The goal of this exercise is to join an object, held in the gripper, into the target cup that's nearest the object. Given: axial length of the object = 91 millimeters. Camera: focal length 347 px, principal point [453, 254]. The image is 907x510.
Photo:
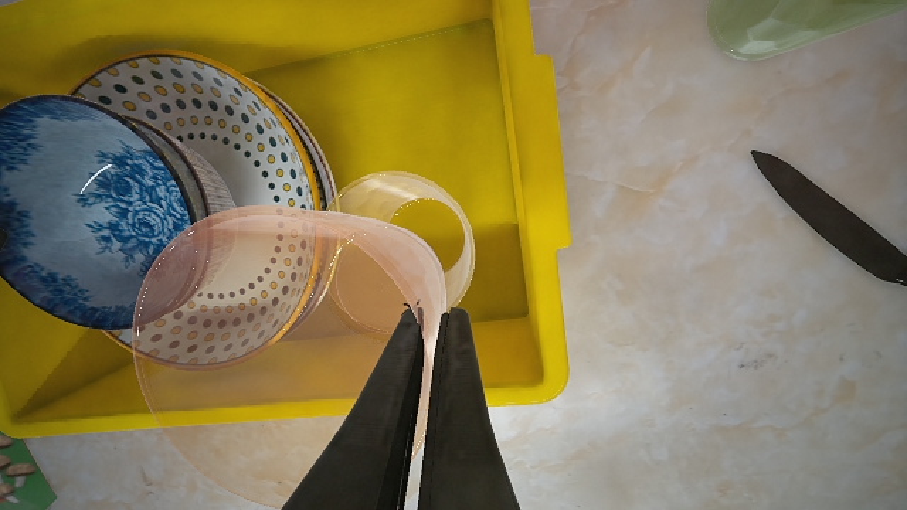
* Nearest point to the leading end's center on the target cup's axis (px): [391, 255]
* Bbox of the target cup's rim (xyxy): [320, 176, 470, 329]
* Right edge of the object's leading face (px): [445, 286]
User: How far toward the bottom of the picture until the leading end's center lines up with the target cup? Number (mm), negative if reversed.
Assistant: -15.2
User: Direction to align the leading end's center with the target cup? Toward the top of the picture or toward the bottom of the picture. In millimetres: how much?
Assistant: Up, 15.2 mm
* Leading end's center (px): [385, 284]
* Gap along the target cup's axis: 2.8 mm
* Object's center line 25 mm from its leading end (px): [368, 298]
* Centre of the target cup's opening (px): [393, 254]
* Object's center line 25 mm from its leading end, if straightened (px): [367, 297]
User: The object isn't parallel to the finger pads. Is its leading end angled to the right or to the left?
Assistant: Right
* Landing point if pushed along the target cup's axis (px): [387, 283]
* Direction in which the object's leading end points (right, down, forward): [0.12, -0.16, 0.98]
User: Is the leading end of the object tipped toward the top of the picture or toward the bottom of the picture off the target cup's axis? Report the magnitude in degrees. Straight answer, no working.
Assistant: Up, 0.7°
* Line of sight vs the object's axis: 22.8°
